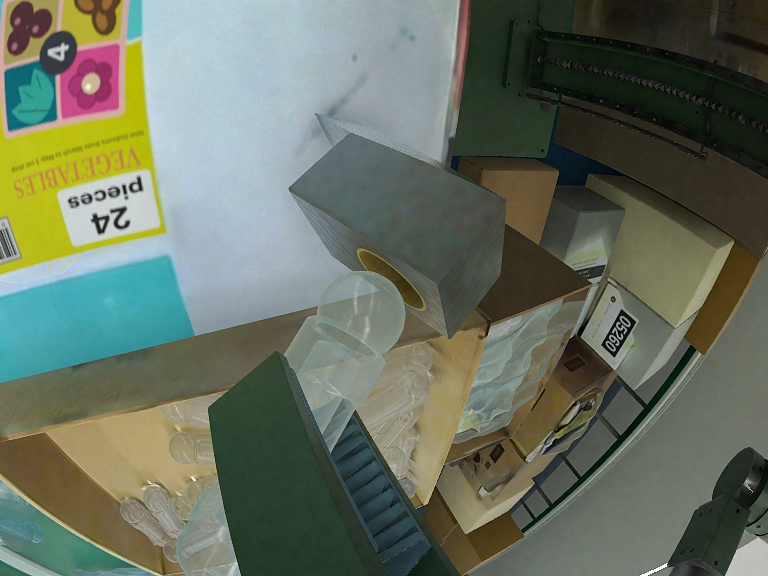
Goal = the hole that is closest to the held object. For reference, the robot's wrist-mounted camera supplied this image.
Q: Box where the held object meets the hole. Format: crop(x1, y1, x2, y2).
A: crop(200, 220, 440, 460)
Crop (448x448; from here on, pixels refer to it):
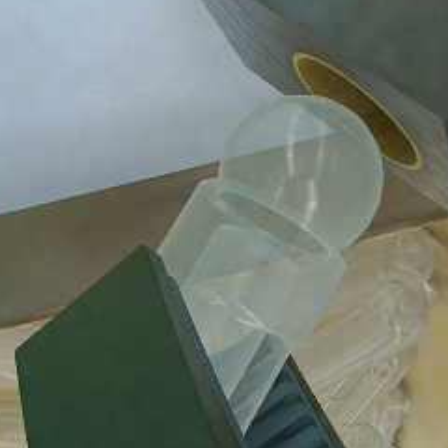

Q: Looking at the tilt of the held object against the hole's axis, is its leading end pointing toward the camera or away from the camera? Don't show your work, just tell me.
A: away

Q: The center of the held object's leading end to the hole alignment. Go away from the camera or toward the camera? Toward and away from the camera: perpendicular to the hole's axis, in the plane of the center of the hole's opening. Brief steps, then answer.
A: Leading end at [339, 112], hole at [355, 113]
Gap along the axis ≈ 2.2 mm
Pushed straight in, it lands at [349, 101]
Its miss has a component of 4.9 px toward the camera
Scale that way ≈ 1.6 px/mm
Offset = 4.9 / 1.6 = 3.1 mm
Answer: away

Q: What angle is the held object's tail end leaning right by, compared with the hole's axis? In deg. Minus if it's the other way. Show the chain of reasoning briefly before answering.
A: Leading end at [339, 112]
30 mm back along its center line: [235, 290]
If it were straight, that would be at [202, 266]
The difference has a component of 40.0 px right
At about 7.25 px/mm, that's 40.0 / 7.25 = 5.5 mm
Its tail end leans asin(5.5 / 30) = 11° that way, so its leading end points left
Answer: 11

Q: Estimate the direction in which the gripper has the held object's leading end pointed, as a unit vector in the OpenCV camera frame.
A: [0.46, -0.80, 0.37]

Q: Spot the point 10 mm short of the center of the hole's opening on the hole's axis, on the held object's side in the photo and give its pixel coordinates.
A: [312, 162]

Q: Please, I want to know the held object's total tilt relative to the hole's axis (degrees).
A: 15°
